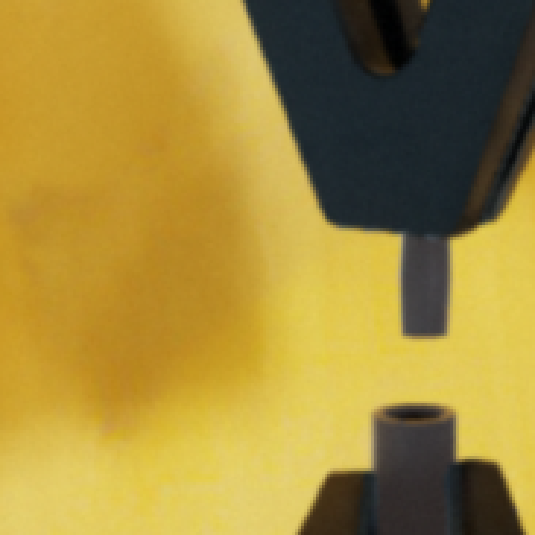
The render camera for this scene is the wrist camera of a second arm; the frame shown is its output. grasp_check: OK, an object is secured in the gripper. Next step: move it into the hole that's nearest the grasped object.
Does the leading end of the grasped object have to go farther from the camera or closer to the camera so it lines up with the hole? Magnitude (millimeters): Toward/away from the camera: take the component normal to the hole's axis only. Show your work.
Leading end at (424, 335), hole at (413, 413)
Gap along the axis ≈ 8.2 mm
Pushed straight in, it lands at (423, 420)
Its miss has a component of 6.5 px closer to the camera
Scale that way ≈ 2.23 px/mm
Offset = 6.5 / 2.23 = 2.9 mm
Answer: 2.9 mm farther
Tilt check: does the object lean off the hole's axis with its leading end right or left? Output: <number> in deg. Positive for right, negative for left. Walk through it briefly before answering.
Leading end at (424, 335)
10 mm back along its center line: (425, 232)
If it were straight, that would be at (426, 232)
The difference has a component of 1.3 px left
At about 10.11 px/mm, that's 1.3 / 10.11 = 0.1 mm
Its back end leans asin(0.1 / 10) = 1° that way, so its leading end points right
Answer: +1
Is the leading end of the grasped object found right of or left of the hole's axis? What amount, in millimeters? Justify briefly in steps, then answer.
Leading end at (424, 335), hole at (413, 413)
Gap along the axis ≈ 8.2 mm
Pushed straight in, it lands at (423, 420)
Its miss has a component of 9.4 px right
Scale that way ≈ 10.1 px/mm
Offset = 9.4 / 10.1 = 0.9 mm
Answer: 0.9 mm right
